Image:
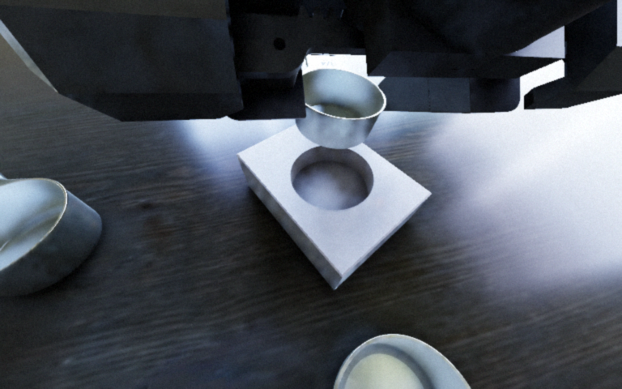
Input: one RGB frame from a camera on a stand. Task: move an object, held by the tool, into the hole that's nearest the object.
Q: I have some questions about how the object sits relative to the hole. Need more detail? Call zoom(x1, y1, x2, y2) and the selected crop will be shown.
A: zoom(240, 80, 440, 280)
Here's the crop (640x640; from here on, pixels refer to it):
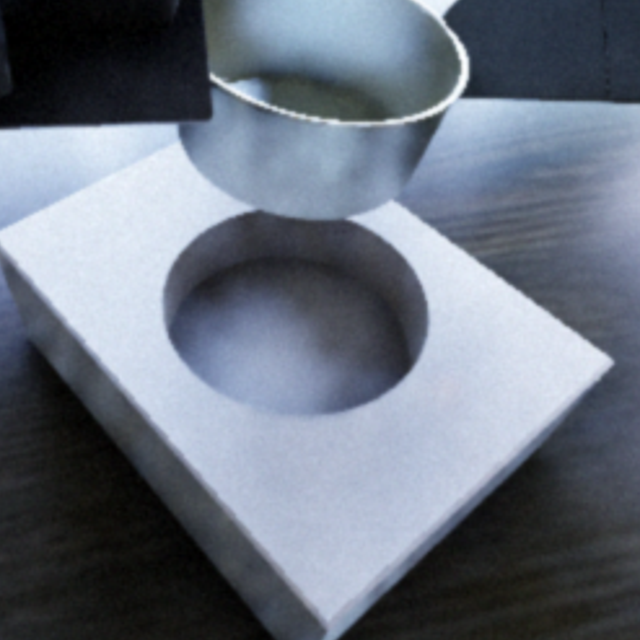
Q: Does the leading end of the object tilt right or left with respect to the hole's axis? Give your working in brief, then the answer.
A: Leading end at [295, 141]
20 mm back along its center line: [315, 59]
If it were straight, that would be at [305, 59]
The difference has a component of 9.8 px right
At about 4.9 px/mm, that's 9.8 / 4.9 = 2.0 mm
Its rear end leans asin(2.0 / 20) = 6° that way, so its leading end points left
Answer: left
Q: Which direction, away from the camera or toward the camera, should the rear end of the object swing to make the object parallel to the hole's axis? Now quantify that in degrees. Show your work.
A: Leading end at [295, 141]
20 mm back along its center line: [315, 59]
If it were straight, that would be at [305, 59]
The difference has a component of 2.0 px away from the camera
At about 2.78 px/mm, that's 2.0 / 2.78 = 0.7 mm
Its rear end leans asin(0.7 / 20) = 2° that way, so its leading end points toward the camera
Answer: 2° toward
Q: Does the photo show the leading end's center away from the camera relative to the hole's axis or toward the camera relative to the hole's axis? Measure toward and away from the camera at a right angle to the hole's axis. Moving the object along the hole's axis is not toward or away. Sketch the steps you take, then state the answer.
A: Leading end at [295, 141], hole at [295, 300]
Gap along the axis ≈ 14.0 mm
Pushed straight in, it lands at [289, 189]
Its miss has a component of 108.9 px away from the camera
Scale that way ≈ 3.11 px/mm
Offset = 108.9 / 3.11 = 35.0 mm
Answer: away
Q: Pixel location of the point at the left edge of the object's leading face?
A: [180, 118]
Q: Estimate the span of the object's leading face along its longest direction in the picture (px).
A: 236
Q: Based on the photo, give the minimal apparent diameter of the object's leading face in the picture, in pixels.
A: 143
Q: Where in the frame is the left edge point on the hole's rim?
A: [164, 283]
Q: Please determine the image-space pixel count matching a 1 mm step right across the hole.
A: 4.6
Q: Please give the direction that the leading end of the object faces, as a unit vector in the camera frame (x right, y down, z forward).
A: [-0.12, 0.57, 0.81]
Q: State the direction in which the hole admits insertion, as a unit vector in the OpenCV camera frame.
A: [-0.02, 0.56, 0.83]
